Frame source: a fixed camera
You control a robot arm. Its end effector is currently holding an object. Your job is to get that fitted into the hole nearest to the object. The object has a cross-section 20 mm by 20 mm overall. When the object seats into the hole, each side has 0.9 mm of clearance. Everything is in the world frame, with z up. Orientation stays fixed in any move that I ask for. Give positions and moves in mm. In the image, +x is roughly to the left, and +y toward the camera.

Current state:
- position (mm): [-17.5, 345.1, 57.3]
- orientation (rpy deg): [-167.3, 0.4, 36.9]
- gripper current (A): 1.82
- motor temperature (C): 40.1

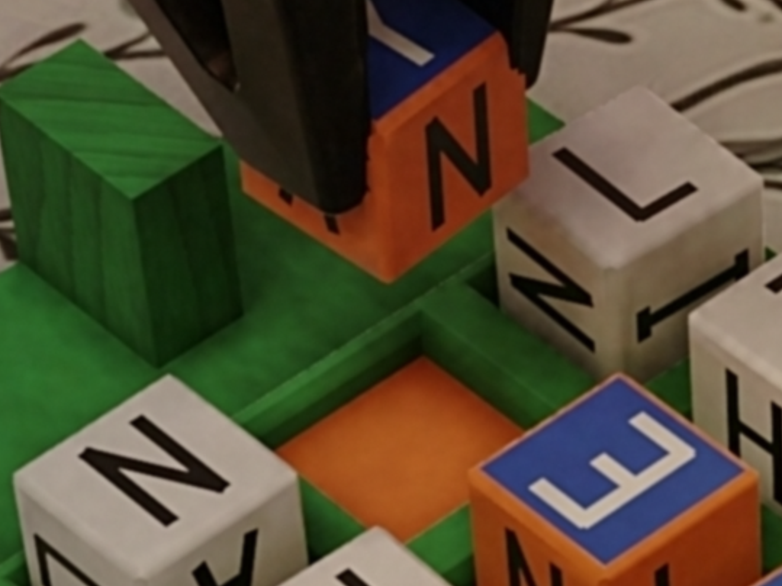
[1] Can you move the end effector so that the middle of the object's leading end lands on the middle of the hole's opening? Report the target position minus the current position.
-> [0.2, -0.1, -31.8]
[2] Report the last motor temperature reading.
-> 40.1 C
